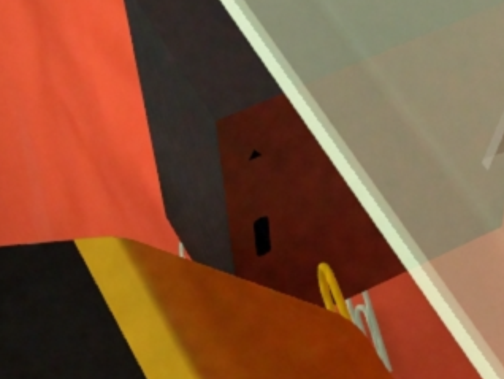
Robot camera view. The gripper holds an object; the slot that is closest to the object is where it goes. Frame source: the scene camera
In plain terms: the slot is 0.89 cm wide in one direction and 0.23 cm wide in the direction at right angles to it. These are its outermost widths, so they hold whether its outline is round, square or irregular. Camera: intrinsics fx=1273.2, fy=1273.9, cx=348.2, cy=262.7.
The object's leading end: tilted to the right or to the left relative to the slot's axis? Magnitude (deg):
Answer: right, 10°

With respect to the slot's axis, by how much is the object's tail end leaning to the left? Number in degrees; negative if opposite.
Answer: 10

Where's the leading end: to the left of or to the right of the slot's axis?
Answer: right
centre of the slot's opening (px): (262, 236)
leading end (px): (320, 267)
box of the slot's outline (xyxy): [253, 216, 270, 256]
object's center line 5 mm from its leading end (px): (332, 297)
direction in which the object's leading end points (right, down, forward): [-0.33, -0.79, 0.52]
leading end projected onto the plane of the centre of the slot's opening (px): (291, 223)
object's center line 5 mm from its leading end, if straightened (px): (338, 294)
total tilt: 10°
